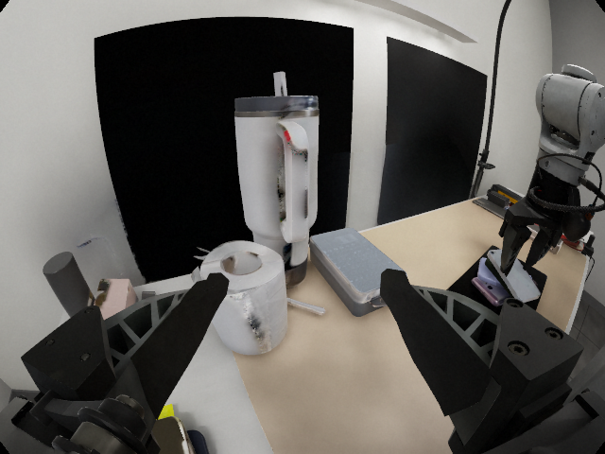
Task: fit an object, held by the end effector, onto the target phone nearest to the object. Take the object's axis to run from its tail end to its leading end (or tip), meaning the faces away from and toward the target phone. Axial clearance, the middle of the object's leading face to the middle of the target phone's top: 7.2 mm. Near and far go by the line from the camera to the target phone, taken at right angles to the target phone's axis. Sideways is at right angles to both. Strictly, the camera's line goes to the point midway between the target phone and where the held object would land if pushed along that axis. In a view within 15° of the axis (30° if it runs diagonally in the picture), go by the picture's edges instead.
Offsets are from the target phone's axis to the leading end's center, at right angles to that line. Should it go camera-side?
No.
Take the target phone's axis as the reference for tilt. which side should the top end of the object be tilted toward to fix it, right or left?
left
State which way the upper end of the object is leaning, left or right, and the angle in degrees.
Right, 5 degrees
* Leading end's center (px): [513, 275]
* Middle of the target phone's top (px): [511, 273]
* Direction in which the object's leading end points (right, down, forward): [0.01, 0.81, 0.59]
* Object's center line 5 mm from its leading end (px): [514, 273]
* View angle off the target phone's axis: 62°
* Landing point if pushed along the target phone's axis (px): [511, 278]
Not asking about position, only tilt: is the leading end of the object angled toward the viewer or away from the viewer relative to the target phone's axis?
Away
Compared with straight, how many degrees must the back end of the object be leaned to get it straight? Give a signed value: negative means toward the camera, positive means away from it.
+5°
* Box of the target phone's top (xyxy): [484, 256, 538, 294]
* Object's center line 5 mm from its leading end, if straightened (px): [514, 272]
